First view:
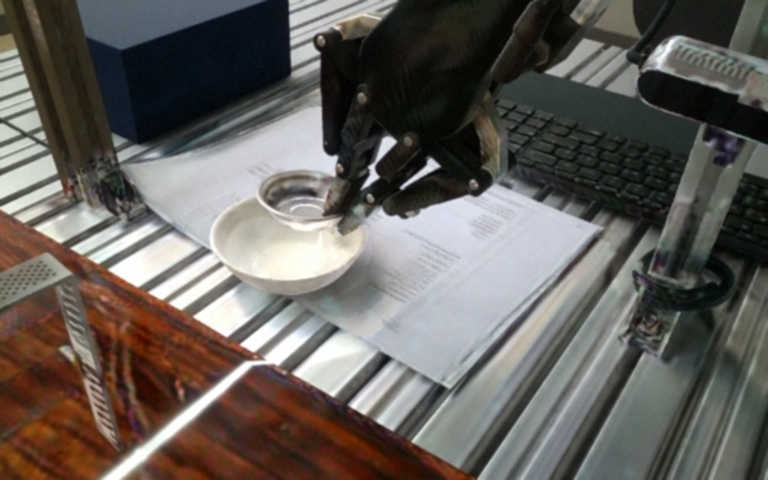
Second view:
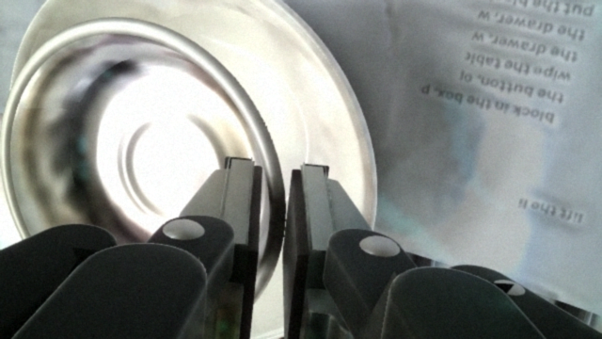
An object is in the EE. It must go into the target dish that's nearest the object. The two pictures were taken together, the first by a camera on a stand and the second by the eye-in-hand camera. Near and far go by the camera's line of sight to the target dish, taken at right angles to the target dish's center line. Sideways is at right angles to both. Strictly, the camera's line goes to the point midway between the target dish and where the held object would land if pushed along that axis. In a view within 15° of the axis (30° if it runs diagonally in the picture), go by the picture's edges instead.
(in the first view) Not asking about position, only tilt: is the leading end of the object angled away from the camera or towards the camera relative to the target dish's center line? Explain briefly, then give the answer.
Leading end at (307, 213)
10 mm back along its center line: (308, 200)
If it were straight, that would be at (306, 200)
The difference has a component of 0.5 px away from the camera
At about 0.87 px/mm, that's 0.5 / 0.87 = 0.6 mm
Its rear end leans asin(0.6 / 10) = 3° that way, so its leading end points towards the camera
So: towards
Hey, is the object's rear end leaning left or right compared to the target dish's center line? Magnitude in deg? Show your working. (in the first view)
Leading end at (307, 213)
10 mm back along its center line: (308, 200)
If it were straight, that would be at (306, 200)
The difference has a component of 1.1 px right
At about 1.59 px/mm, that's 1.1 / 1.59 = 0.7 mm
Its rear end leans asin(0.7 / 10) = 4° that way, so its leading end points left
So: right, 4°
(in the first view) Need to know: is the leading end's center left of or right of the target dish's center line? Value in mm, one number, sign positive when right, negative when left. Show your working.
Leading end at (307, 213), target dish at (288, 232)
Gap along the axis ≈ 14.3 mm
Pushed straight in, it lands at (307, 232)
Its miss has a component of 18.7 px right
Scale that way ≈ 1.55 px/mm
Offset = 18.7 / 1.55 = 12.1 mm
So: 12.1
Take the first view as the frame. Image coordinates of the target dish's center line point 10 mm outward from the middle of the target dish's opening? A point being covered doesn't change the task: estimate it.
(288, 219)
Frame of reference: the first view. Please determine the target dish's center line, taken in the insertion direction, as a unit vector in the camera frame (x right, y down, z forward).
[-0.05, 0.80, 0.59]
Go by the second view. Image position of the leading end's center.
(172, 169)
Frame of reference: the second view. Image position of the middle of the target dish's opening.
(172, 168)
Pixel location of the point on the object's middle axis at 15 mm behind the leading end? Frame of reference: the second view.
(130, 189)
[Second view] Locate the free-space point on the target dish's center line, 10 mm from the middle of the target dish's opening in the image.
(148, 183)
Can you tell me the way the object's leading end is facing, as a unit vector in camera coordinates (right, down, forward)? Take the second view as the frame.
[0.38, -0.26, 0.89]
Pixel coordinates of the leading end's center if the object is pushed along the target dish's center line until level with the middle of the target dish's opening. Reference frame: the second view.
(207, 148)
